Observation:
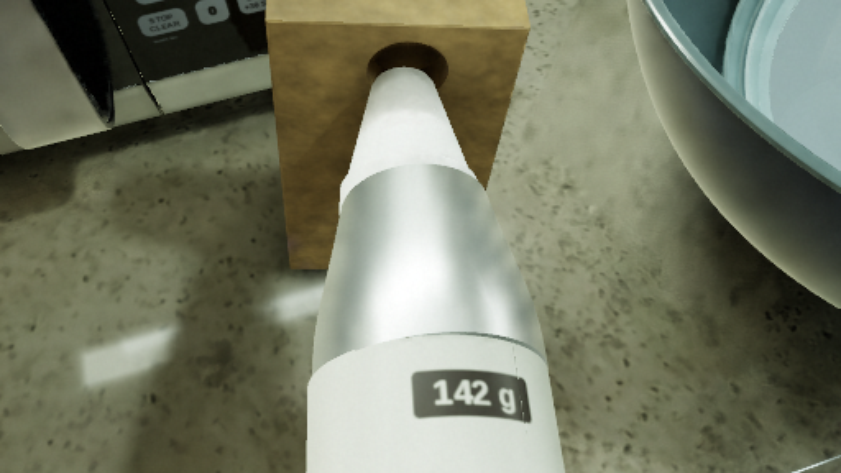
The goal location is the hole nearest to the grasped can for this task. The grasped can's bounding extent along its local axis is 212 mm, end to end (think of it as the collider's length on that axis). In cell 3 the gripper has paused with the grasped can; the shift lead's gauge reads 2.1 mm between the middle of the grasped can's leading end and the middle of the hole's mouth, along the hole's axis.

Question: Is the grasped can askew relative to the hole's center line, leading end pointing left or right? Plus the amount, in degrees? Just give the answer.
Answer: 0°
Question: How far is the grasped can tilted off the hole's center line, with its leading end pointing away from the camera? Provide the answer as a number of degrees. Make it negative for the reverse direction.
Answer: 0
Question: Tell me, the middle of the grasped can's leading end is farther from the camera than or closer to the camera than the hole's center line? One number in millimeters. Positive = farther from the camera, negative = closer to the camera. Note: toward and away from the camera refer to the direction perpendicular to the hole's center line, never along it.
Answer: +2.6
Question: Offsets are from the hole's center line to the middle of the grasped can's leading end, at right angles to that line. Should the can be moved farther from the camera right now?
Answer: No
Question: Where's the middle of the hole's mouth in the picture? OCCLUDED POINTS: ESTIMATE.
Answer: [407, 71]
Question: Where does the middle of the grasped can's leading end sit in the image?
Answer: [402, 84]
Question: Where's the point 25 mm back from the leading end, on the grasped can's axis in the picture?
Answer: [407, 151]
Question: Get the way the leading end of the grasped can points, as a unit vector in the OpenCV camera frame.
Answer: [-0.07, -0.84, 0.54]
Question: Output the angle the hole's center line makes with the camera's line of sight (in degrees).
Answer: 45
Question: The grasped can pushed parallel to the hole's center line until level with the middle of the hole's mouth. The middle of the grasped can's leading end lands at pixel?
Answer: [402, 78]
